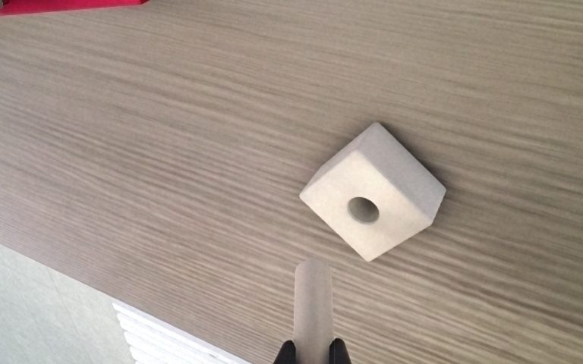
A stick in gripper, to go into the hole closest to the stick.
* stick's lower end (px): (313, 270)
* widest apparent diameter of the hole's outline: 33 px
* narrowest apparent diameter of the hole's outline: 24 px
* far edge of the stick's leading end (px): (307, 281)
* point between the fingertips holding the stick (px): (313, 348)
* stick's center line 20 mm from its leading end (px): (313, 340)
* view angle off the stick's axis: 49°
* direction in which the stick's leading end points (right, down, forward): [0.03, -0.63, 0.78]

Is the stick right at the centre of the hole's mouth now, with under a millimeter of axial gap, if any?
no
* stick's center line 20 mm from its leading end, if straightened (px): (274, 331)
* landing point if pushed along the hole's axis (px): (352, 208)

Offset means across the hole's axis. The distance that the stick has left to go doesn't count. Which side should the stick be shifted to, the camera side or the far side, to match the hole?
The camera side, 1.1 mm.

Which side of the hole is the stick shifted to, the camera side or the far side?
The far side, 1.1 mm.

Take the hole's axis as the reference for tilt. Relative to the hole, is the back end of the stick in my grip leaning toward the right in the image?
Yes
